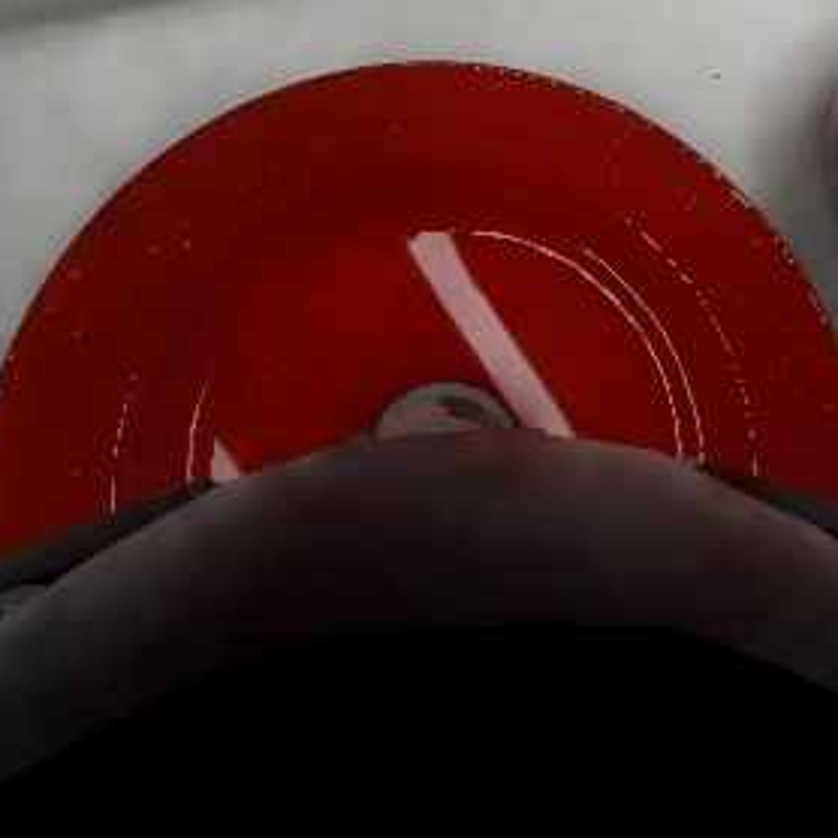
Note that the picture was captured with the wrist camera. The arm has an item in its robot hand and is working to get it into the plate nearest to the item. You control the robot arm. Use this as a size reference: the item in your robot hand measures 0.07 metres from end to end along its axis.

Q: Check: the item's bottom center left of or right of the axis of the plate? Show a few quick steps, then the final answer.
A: Bottom at (445, 457), plate at (451, 447)
Gap along the axis ≈ 5.9 mm
Pushed straight in, it lands at (445, 458)
Its miss has a component of 6.6 px left
Scale that way ≈ 3.27 px/mm
Offset = 6.6 / 3.27 = 2.0 mm
=> left
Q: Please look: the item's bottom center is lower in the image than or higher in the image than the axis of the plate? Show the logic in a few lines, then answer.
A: Bottom at (445, 457), plate at (451, 447)
Gap along the axis ≈ 5.9 mm
Pushed straight in, it lands at (445, 458)
Its miss has a component of 11.6 px down in the image
Scale that way ≈ 3.34 px/mm
Offset = 11.6 / 3.34 = 3.5 mm
=> lower
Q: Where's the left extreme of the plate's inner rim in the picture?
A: (131, 445)
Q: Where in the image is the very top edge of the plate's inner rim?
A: (457, 169)
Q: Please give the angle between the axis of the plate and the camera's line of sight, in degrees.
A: 4
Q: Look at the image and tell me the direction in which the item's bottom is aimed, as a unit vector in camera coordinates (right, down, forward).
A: [-0.10, 0.00, 1.00]
